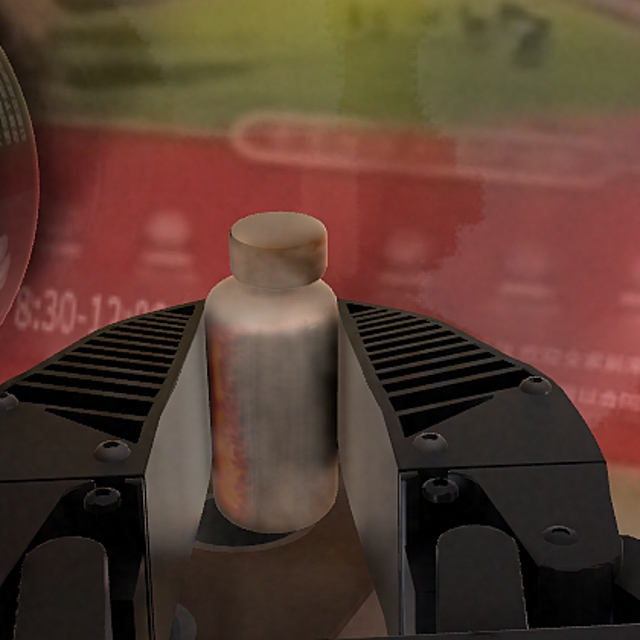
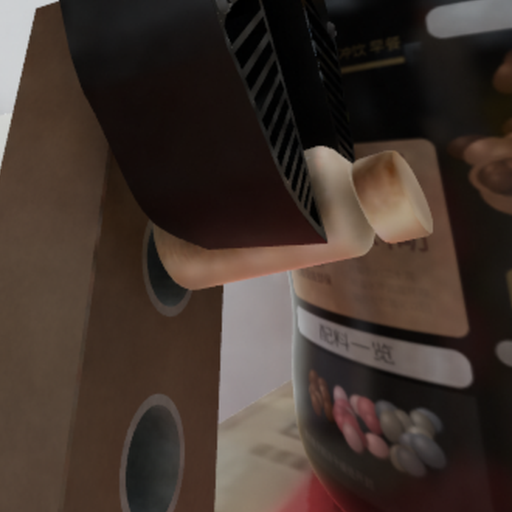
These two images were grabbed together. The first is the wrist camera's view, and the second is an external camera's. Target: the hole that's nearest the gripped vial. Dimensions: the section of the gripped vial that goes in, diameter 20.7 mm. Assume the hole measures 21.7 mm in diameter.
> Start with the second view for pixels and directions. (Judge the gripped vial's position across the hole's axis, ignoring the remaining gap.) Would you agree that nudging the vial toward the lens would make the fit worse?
Yes

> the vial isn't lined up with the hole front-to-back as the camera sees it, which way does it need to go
back, away from the camera

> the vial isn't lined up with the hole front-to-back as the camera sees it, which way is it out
forward, toward the camera

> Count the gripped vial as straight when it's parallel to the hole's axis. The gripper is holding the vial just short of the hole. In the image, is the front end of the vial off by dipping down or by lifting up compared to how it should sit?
down

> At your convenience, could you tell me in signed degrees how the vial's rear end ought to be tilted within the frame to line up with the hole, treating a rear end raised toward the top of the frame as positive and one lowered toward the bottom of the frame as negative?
-14°

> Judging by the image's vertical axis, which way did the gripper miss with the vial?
Up

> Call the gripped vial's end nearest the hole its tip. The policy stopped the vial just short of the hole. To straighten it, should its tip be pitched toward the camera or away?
Its tip should be pitched toward the camera.

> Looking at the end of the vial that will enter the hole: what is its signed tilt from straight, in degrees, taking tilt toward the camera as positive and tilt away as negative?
-4°

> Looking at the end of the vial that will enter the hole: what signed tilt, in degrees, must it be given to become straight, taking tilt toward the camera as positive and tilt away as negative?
4°
